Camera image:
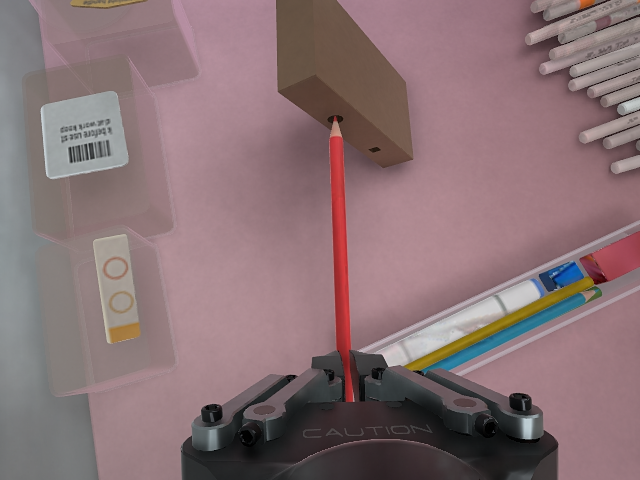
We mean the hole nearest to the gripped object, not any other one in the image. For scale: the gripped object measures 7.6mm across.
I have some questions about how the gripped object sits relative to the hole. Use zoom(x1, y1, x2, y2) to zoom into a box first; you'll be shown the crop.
zoom(280, 70, 380, 170)
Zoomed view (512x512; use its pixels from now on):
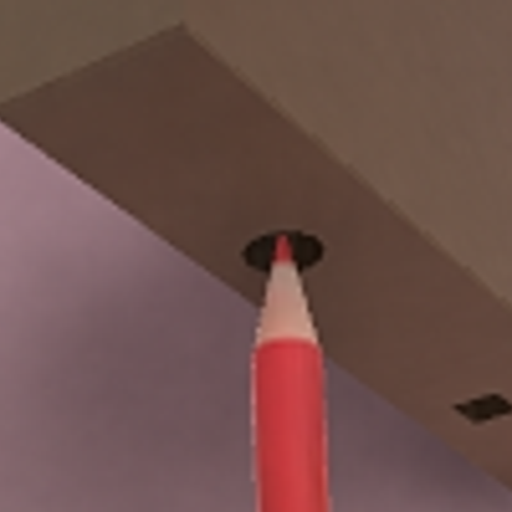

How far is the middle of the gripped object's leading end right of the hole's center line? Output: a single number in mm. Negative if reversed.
0.0

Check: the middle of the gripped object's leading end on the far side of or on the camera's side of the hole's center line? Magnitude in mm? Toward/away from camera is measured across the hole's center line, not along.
Camera's side, 6.7 mm

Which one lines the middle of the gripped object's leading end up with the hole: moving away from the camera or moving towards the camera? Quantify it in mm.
Away, 6.7 mm

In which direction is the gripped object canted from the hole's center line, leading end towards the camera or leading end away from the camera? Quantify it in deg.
Towards, 4 deg

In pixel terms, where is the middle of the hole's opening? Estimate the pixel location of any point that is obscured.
[283, 253]

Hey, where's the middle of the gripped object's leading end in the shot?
[282, 237]

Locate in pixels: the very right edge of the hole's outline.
[325, 250]

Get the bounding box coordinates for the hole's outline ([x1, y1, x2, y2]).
[243, 231, 324, 273]

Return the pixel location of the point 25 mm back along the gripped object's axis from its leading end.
[290, 457]

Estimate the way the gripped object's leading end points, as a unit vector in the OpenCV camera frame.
[-0.03, -0.98, 0.19]

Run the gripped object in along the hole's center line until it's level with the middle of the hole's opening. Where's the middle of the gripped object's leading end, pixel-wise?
[281, 221]
